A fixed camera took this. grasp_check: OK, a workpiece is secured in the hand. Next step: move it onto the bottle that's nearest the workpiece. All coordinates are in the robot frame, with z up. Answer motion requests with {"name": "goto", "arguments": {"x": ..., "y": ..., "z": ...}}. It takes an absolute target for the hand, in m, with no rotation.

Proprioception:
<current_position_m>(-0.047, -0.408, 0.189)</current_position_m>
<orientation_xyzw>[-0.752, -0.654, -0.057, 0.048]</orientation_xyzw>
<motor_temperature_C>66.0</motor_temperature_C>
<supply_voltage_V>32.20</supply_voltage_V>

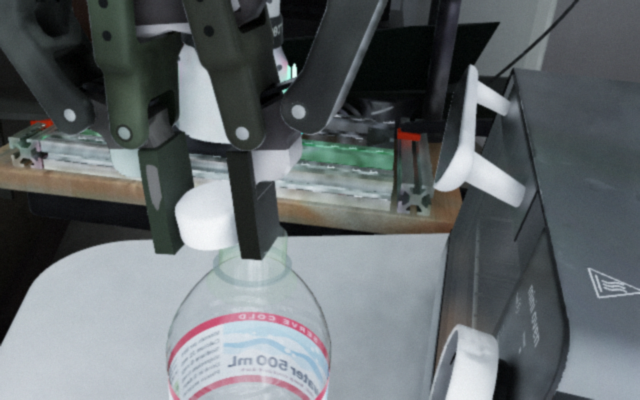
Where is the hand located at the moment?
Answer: (-0.047, -0.408, 0.189)

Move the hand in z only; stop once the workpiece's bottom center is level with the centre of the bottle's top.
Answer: {"name": "goto", "arguments": {"x": -0.047, "y": -0.408, "z": 0.177}}

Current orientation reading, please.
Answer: [-0.752, -0.654, -0.057, 0.048]
